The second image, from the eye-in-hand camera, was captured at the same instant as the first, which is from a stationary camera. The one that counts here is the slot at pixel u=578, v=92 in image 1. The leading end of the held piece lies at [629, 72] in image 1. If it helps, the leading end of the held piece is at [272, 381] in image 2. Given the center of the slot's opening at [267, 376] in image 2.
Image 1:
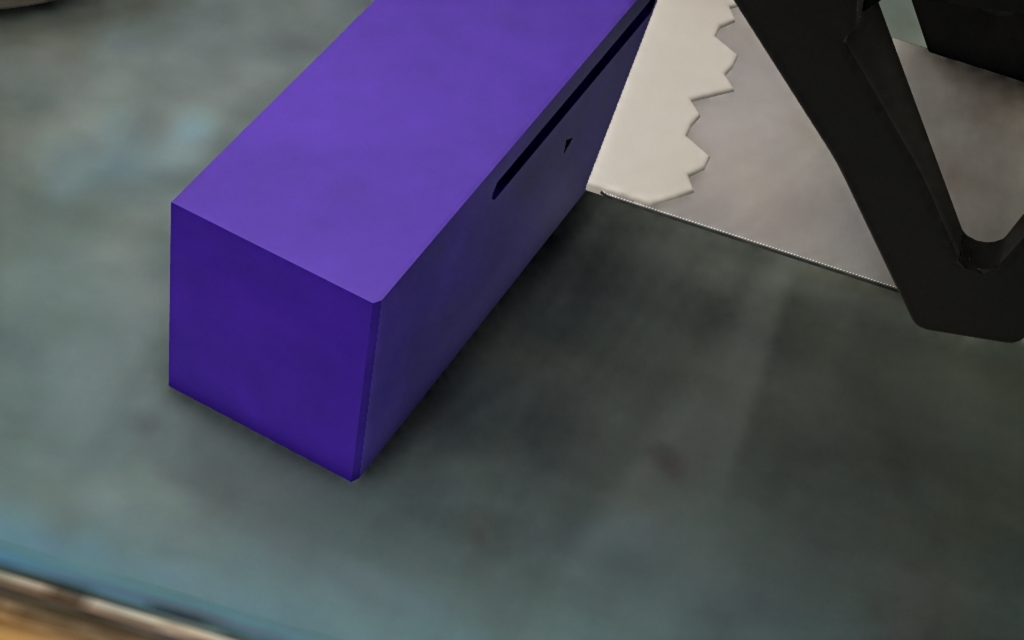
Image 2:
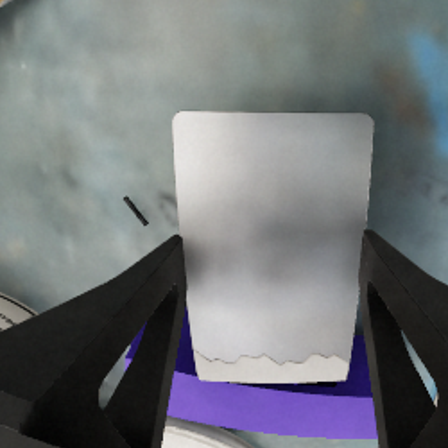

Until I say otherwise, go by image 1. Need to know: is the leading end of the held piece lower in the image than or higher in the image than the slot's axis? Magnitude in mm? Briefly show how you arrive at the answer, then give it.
Leading end at [629, 72], slot at [578, 92]
Gap along the axis ≈ 7.1 mm
Pushed straight in, it lands at [586, 52]
Its miss has a component of 40.1 px up in the image
Scale that way ≈ 6.97 px/mm
Offset = 40.1 / 6.97 = 5.8 mm
=> higher, 5.8 mm
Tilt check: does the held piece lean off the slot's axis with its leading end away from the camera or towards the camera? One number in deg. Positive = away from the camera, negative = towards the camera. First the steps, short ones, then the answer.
If it were straight, the held piece would be seen about 76° from end-on
It's seen about 87° from end-on
Its back end leans 87 - 76 = 11° away from the camera, so its leading end points towards the camera
=> -11
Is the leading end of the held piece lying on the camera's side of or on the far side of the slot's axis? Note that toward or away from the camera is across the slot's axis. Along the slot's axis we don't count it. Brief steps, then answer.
Image 1: leading end at [629, 72], slot at [578, 92]
Image 2: leading end at [272, 381], slot at [267, 376]
Let g be the gap along the axis, d the offset away from image 1's camera, and s the offset downward in image 1
s ≈ -5.8 mm
In image 1 it looks 5.5 mm out along the axis: 0.97 g + 0.25 d = 5.5
In image 2 it looks 2.1 mm across the axis (right is positive): -0.88 d + 0.48 s = 2.1
Solving: g = 7.1 mm, d = -5.6 mm
=> camera's side
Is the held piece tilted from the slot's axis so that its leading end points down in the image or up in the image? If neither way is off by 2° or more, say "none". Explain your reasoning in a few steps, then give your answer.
Leading end at [629, 72]
50 mm back along its center line: [967, 180]
If it were straight, that would be at [954, 219]
The difference has a component of 42.3 px up in the image
At about 7.29 px/mm, that's 42.3 / 7.29 = 5.8 mm
Its back end leans asin(5.8 / 50) = 7° that way, so its leading end points down in the image
=> down
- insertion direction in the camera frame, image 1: [-0.87, -0.43, 0.23]
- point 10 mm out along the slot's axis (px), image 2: [273, 360]
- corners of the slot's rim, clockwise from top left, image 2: [196, 360], [336, 381], [337, 387], [195, 367]
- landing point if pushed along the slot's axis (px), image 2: [268, 393]
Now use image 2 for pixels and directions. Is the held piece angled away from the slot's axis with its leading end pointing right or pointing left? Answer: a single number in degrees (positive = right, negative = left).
13
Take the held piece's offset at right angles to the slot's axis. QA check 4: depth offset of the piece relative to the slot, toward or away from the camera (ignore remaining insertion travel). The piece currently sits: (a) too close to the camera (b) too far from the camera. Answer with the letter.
a
